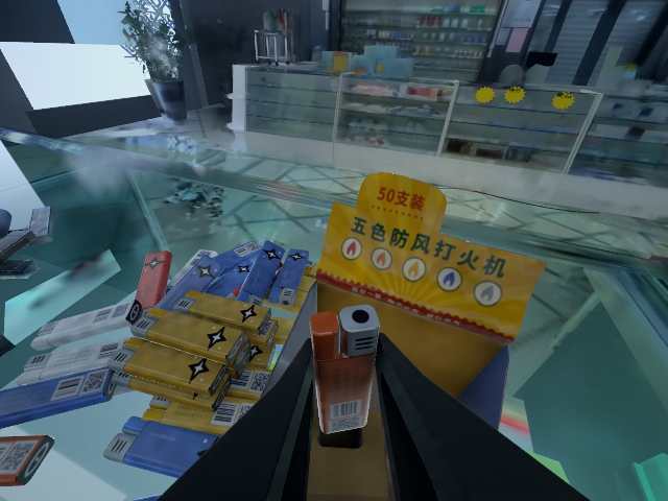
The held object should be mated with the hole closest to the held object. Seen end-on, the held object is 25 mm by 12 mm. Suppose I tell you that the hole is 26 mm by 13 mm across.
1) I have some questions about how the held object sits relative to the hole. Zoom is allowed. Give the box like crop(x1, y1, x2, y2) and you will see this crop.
crop(260, 330, 420, 490)
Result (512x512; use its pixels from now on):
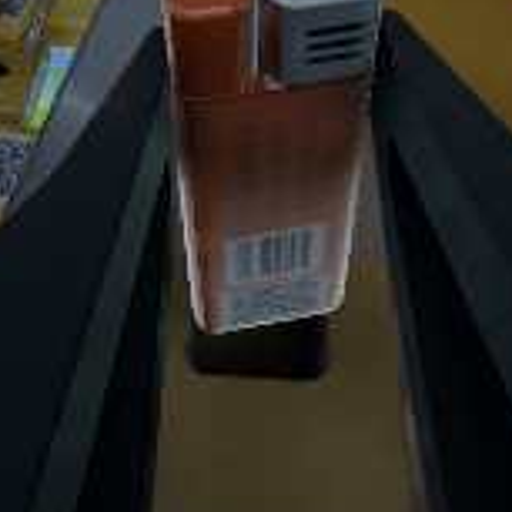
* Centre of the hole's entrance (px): (257, 335)
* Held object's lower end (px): (266, 283)
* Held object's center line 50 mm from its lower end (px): (268, 121)
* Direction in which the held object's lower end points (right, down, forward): [0.02, 0.80, 0.60]
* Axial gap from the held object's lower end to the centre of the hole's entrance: 21.4 mm
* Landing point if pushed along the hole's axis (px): (258, 333)
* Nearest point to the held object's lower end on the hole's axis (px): (265, 285)

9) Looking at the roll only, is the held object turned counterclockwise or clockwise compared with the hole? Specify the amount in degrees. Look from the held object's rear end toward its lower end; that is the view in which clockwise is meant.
Counterclockwise, 11 degrees

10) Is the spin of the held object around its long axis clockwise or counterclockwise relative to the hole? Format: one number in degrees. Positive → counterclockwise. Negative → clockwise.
11

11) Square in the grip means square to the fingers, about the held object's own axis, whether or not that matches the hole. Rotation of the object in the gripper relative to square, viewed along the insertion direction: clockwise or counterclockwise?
Counterclockwise
